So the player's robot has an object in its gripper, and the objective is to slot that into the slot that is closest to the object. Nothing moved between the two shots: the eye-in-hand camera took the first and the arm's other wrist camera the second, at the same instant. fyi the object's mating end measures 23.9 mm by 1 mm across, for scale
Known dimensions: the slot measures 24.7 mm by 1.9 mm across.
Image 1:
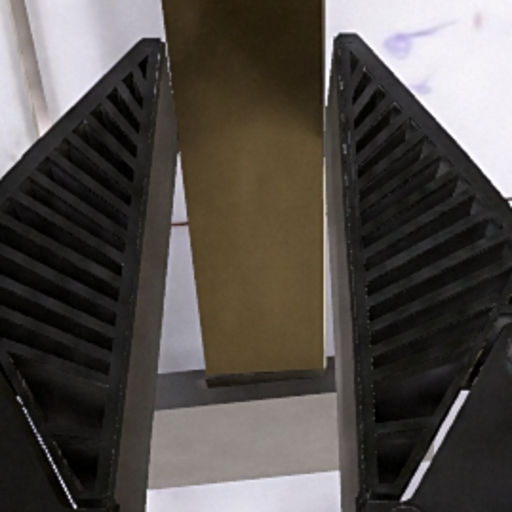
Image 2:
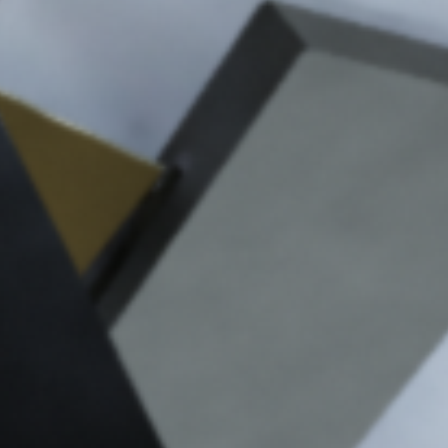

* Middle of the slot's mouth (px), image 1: [266, 377]
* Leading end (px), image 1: [266, 370]
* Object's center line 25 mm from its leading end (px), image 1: [261, 282]
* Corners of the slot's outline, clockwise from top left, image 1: [205, 379], [327, 366], [328, 375], [205, 388]
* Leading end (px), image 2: [107, 239]
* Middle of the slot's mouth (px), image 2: [126, 246]
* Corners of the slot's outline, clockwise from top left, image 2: [175, 161], [183, 174], [78, 329], [72, 314]
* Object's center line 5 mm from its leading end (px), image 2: [69, 221]
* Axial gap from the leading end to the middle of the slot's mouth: 3 mm
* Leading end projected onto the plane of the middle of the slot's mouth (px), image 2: [125, 242]
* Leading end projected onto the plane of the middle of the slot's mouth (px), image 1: [267, 375]

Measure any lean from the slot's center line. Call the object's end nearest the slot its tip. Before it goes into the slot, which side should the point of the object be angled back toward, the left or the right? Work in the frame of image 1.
It should be angled back toward the right.

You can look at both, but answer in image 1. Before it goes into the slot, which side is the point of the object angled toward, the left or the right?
It's angled toward the left.

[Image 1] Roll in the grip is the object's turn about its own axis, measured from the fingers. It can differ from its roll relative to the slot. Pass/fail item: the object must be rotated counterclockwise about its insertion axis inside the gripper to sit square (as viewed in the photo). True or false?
False

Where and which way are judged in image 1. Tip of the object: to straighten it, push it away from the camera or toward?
Away

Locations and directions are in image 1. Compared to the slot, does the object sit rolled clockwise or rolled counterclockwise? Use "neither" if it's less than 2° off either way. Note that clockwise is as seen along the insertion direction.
neither

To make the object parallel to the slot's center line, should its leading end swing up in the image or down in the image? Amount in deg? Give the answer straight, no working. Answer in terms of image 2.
12° up

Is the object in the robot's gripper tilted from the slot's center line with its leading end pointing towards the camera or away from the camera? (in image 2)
Towards

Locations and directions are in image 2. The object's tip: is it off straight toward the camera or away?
Toward, by 8°.

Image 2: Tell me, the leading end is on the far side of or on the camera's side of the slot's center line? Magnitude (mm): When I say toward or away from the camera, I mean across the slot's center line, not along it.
0 mm
